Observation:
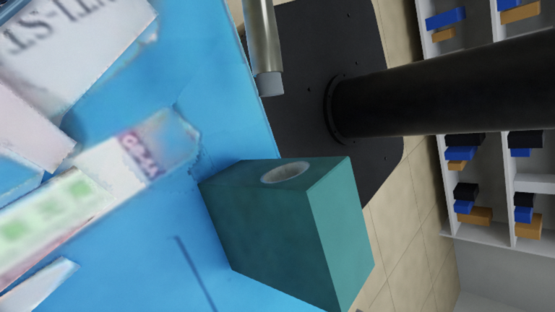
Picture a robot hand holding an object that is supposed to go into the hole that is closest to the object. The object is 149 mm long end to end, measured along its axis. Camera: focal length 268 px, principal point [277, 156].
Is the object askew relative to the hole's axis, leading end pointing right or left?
left

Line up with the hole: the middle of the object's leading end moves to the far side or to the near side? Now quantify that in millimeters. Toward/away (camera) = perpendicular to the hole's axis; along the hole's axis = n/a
3 mm to the far side

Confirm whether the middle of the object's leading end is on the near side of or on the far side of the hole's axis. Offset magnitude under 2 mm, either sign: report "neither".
near side

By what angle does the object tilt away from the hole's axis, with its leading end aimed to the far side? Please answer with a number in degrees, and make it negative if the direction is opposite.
-7.8

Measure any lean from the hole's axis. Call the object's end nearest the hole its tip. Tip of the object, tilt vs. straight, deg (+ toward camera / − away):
7.8°

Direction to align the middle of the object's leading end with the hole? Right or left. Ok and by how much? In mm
3 mm left
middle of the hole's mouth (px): [284, 171]
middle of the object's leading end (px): [271, 95]
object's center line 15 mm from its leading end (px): [263, 42]
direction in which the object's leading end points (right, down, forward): [0.15, 0.98, 0.12]
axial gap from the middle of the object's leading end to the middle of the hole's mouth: 25 mm
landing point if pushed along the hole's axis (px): [294, 171]
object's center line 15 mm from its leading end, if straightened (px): [255, 42]
